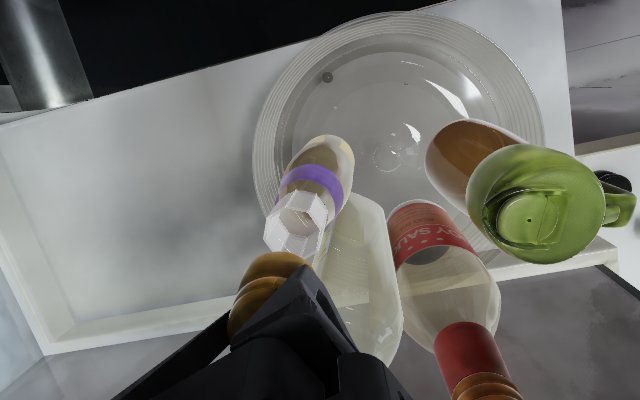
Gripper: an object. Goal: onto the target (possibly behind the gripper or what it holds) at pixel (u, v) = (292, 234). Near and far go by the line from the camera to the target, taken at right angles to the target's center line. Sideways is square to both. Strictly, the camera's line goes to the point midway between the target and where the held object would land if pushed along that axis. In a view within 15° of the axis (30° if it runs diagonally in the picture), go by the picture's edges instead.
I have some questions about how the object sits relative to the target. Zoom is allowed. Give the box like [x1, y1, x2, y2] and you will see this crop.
[150, 180, 350, 380]
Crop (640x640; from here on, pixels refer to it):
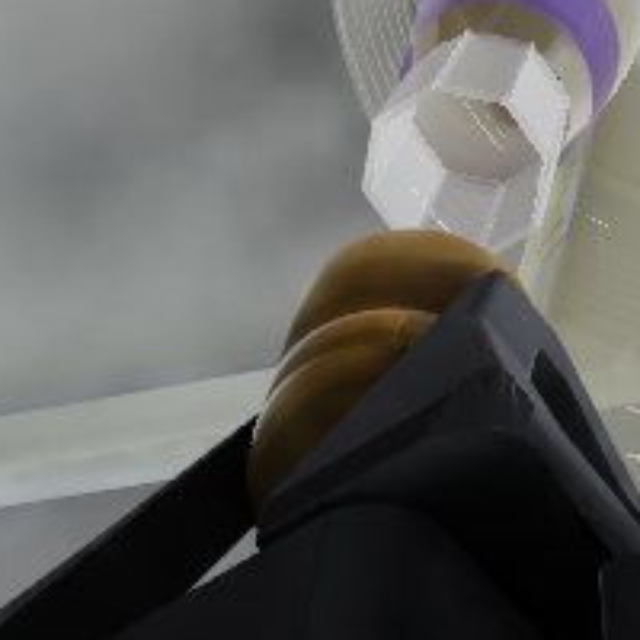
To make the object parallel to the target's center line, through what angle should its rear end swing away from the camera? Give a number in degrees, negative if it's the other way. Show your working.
Leading end at [417, 331]
10 mm back along its center line: [409, 374]
If it were straight, that would be at [402, 367]
The difference has a component of 3.7 px away from the camera
At about 6.59 px/mm, that's 3.7 / 6.59 = 0.6 mm
Its rear end leans asin(0.6 / 10) = 3° that way, so its leading end points toward the camera
Answer: -3
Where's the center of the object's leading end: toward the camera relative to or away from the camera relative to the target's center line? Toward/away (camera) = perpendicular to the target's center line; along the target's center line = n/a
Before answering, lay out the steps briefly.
Leading end at [417, 331], target at [456, 175]
Gap along the axis ≈ 10.3 mm
Pushed straight on, it lands at [431, 297]
Its miss has a component of 122.1 px away from the camera
Scale that way ≈ 6.21 px/mm
Offset = 122.1 / 6.21 = 19.7 mm
Answer: away
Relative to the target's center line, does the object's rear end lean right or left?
right
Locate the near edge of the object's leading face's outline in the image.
[462, 233]
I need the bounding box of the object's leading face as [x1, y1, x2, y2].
[297, 225, 537, 428]
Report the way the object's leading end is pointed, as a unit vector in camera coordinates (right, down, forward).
[0.01, -0.37, 0.93]
